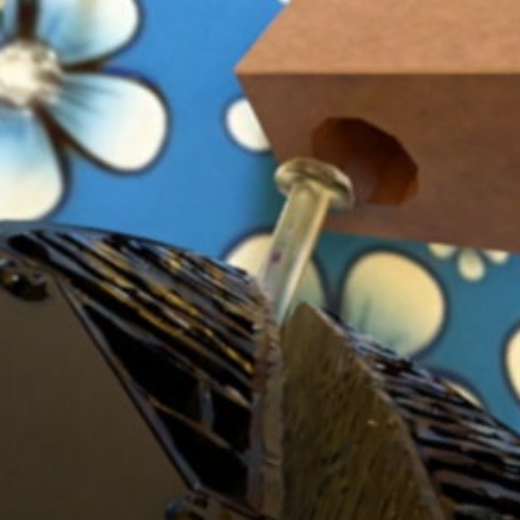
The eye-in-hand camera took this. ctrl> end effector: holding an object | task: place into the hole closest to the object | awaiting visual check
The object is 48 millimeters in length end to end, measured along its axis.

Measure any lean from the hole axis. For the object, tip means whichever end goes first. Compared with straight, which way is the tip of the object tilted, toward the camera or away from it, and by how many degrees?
Toward the camera, 9°
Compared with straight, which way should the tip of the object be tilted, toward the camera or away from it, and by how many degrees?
Away from the camera, 9°
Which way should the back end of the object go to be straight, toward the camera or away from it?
Toward the camera, by 9°.
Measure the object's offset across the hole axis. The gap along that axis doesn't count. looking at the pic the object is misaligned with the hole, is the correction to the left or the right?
to the right
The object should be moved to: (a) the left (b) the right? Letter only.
b
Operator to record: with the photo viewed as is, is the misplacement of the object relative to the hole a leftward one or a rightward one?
Leftward
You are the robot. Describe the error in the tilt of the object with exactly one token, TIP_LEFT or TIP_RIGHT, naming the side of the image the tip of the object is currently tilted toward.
TIP_LEFT
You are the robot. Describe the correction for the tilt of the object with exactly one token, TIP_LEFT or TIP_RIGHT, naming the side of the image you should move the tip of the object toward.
TIP_RIGHT
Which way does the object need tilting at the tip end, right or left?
Right
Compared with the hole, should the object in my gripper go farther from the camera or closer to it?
It should go closer to the camera.
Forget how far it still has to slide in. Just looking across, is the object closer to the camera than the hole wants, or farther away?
farther away
